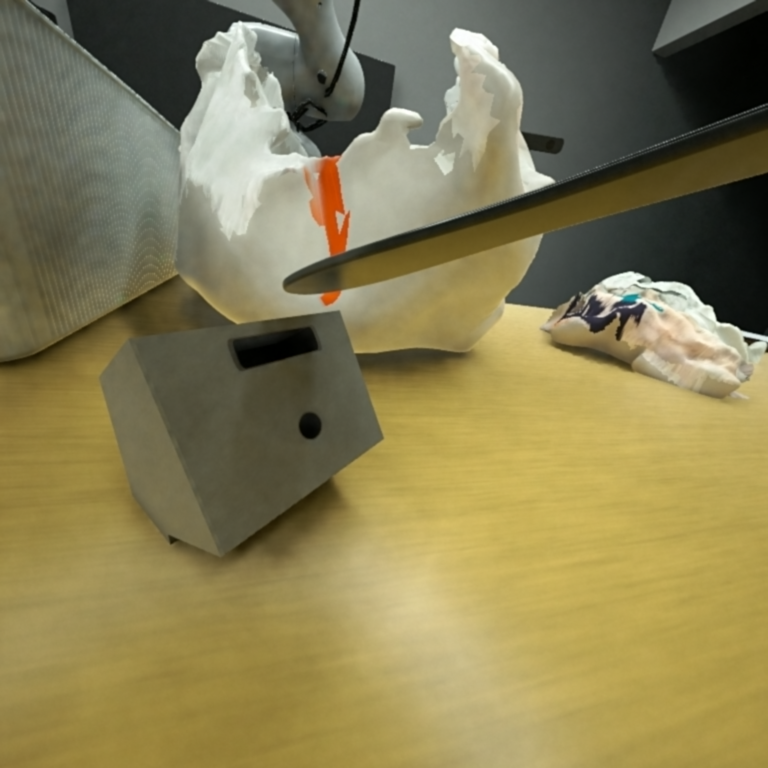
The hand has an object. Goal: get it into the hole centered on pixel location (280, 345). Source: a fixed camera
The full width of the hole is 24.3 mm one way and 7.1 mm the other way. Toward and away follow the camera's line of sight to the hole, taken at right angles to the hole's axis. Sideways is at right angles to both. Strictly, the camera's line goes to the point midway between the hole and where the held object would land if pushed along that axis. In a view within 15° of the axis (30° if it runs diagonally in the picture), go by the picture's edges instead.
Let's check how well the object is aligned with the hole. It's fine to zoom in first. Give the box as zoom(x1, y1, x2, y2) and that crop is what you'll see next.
zoom(180, 0, 540, 360)
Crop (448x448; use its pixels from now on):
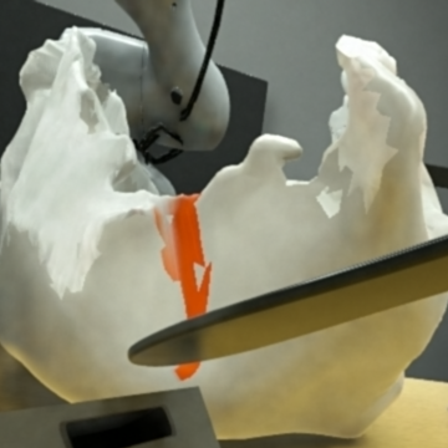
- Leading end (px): (141, 361)
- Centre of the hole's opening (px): (125, 429)

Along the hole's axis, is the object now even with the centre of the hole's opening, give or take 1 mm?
Yes
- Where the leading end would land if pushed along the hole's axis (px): (140, 362)
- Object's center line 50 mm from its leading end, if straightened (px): (340, 226)
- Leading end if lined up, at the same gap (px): (126, 429)

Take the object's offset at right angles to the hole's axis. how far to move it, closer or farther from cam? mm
closer, 13.8 mm

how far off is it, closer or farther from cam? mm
farther, 13.8 mm

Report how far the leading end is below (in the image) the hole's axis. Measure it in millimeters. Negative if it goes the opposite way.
-10.3

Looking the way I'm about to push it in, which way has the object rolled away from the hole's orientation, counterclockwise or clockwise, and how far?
Clockwise, 9°.

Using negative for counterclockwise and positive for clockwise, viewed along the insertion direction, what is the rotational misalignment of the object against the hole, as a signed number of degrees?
+9°
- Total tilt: 11°
